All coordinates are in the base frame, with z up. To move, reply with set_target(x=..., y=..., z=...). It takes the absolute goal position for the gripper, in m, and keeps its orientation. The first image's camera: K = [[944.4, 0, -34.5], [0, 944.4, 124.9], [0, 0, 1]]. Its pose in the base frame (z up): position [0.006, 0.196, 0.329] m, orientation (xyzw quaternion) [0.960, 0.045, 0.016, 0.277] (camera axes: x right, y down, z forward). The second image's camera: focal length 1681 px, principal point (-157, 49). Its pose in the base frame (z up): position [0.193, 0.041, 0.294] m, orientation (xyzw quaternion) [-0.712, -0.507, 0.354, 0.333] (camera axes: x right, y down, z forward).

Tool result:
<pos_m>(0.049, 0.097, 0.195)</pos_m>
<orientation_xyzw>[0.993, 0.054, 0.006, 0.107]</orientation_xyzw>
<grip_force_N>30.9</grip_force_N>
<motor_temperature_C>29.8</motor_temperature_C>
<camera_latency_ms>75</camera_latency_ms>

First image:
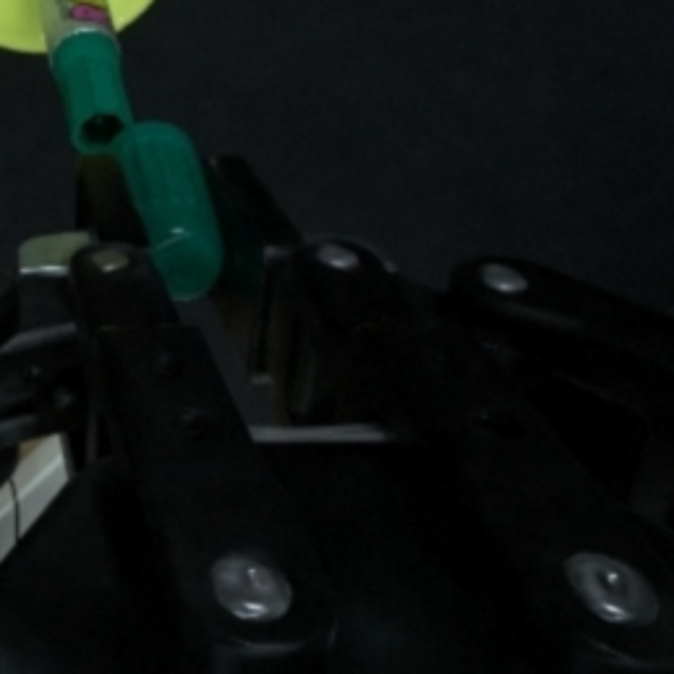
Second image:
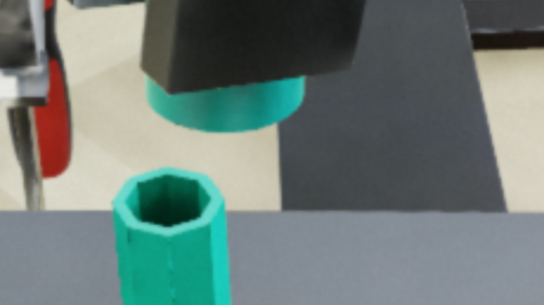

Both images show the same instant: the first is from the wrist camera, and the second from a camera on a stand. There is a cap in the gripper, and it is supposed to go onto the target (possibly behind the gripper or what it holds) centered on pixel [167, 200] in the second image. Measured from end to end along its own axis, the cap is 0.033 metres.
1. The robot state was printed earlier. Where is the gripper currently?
(0.049, 0.097, 0.195)
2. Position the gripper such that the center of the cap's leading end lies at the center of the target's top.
set_target(x=0.044, y=0.092, z=0.178)
